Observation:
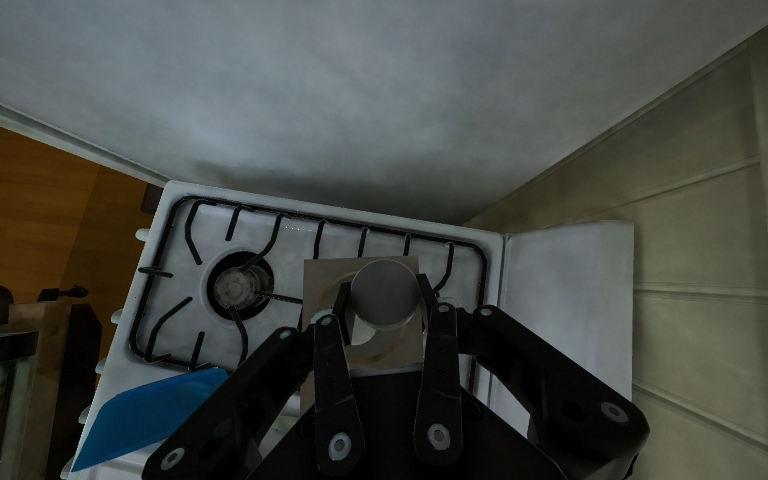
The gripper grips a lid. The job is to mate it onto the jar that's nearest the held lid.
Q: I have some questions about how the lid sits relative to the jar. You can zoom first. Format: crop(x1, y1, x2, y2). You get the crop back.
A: crop(280, 200, 480, 400)
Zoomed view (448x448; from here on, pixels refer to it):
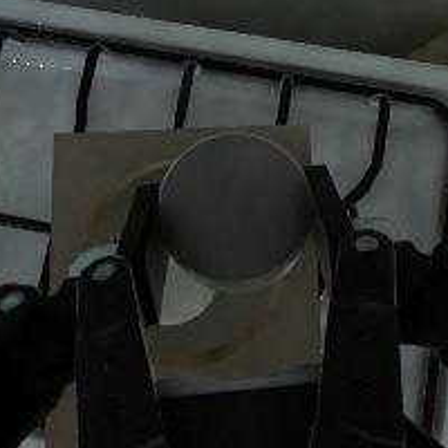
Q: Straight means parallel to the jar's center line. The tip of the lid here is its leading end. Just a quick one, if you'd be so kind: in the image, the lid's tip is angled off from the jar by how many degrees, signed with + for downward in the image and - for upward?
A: +21.2°
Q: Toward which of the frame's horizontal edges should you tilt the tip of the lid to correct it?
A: Toward the top edge
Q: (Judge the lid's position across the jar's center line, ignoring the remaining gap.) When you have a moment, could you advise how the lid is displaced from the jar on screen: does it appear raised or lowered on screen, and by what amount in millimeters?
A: Raised, 22 mm
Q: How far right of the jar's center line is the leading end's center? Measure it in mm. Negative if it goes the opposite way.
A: 26
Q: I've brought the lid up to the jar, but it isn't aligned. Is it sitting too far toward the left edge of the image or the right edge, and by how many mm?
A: The right edge, 26 mm
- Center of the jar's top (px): (166, 269)
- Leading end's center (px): (235, 215)
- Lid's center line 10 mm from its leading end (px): (234, 206)
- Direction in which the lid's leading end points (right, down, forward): [0.05, 0.49, 0.87]
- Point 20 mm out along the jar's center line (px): (157, 282)
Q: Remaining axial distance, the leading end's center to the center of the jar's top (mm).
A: Can't tell exactly when looking along the axis: about 24 to 44 mm. A side view would settle it.
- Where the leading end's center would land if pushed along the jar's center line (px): (237, 206)
